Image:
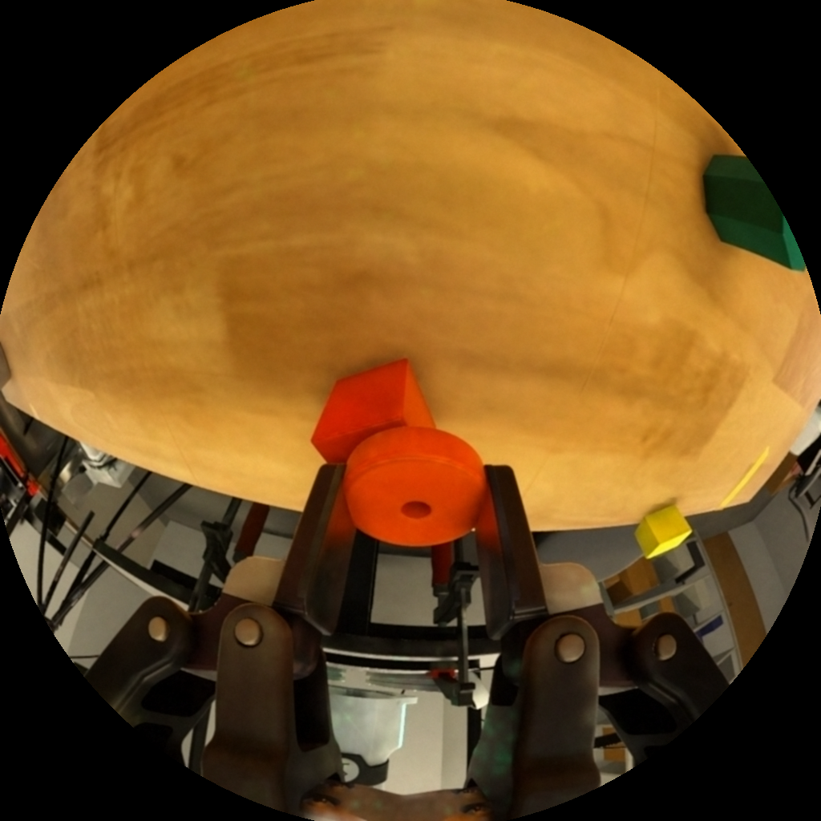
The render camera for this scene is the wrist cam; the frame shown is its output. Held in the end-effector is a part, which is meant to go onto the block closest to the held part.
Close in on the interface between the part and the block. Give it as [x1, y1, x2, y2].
[230, 310, 580, 660]
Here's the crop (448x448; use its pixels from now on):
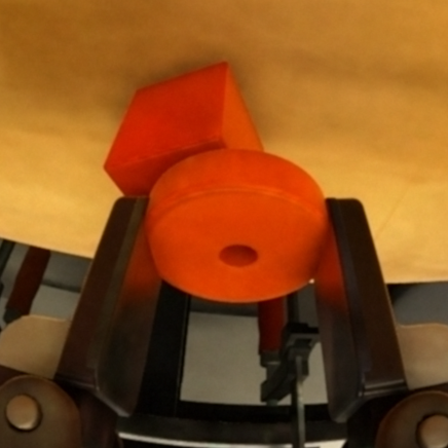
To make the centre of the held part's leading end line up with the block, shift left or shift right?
left
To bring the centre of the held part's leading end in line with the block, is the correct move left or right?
left
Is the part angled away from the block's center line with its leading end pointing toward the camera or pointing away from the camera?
away
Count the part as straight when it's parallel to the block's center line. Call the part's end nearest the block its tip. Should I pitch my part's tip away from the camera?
No.
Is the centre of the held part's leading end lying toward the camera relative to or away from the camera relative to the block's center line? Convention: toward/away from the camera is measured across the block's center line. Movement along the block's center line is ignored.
toward
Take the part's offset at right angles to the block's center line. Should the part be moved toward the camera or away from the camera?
away from the camera
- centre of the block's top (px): (188, 204)
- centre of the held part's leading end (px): (237, 217)
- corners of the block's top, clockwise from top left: (99, 167), (219, 134), (269, 234), (167, 252)
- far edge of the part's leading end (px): (228, 267)
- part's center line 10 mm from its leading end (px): (235, 256)
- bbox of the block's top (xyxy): [99, 134, 269, 252]
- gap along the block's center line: 6 mm
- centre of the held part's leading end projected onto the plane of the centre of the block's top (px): (238, 196)
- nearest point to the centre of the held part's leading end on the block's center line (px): (185, 224)
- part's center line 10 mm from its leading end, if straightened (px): (235, 257)
